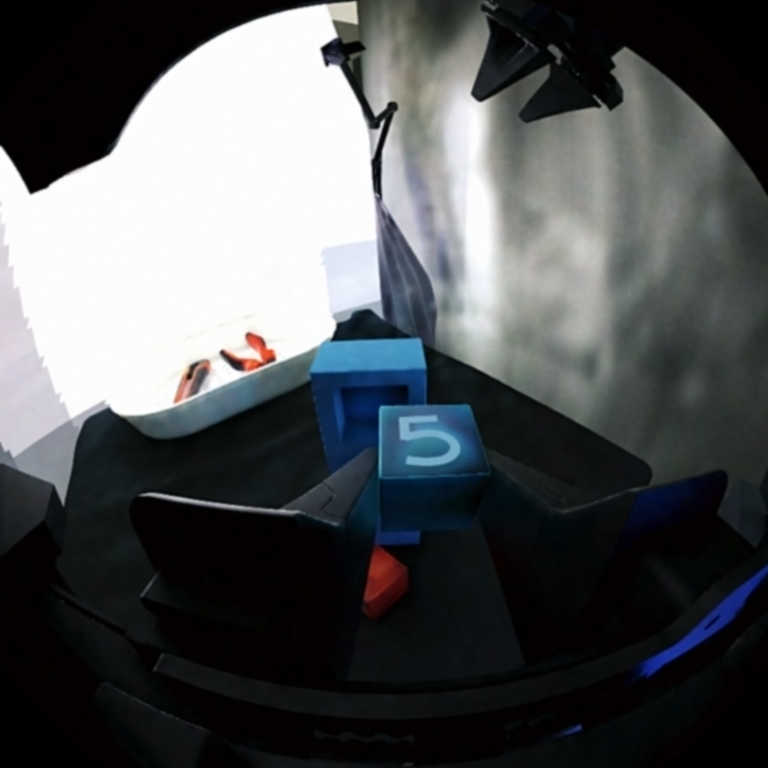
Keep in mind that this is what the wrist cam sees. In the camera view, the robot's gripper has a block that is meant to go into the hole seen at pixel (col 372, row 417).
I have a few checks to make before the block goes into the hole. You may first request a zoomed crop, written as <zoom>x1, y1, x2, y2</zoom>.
<zoom>280, 240, 560, 520</zoom>
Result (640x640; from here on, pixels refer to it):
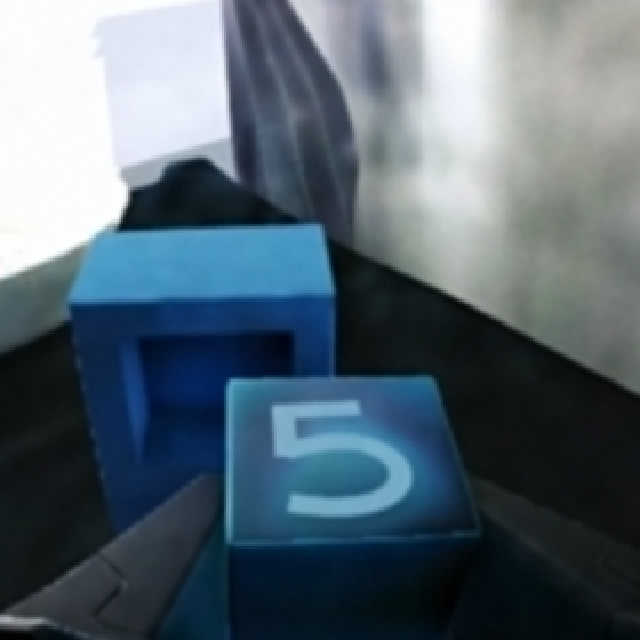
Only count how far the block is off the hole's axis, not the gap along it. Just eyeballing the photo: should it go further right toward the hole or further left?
It should go further left.
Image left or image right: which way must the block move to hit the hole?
Image left
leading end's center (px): [325, 450]
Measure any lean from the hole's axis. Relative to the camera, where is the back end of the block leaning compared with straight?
Away from the camera
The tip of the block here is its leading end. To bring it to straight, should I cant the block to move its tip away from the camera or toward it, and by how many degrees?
Tip away from the camera, 4°
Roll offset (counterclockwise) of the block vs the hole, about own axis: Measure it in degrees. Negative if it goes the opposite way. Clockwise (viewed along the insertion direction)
-2
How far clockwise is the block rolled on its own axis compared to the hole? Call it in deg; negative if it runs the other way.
2
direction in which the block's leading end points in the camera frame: [-0.01, -0.58, 0.82]
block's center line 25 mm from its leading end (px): [342, 581]
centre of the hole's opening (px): [211, 404]
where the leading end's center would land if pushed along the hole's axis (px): [314, 355]
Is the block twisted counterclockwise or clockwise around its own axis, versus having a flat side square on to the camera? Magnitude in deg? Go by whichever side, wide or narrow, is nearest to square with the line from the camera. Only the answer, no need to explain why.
clockwise, 10°
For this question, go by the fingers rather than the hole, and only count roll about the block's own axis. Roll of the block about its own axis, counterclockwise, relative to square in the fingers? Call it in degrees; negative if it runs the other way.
-1
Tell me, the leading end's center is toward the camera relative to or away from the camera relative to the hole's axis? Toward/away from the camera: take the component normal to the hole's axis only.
toward
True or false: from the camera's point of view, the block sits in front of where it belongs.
True
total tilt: 4°
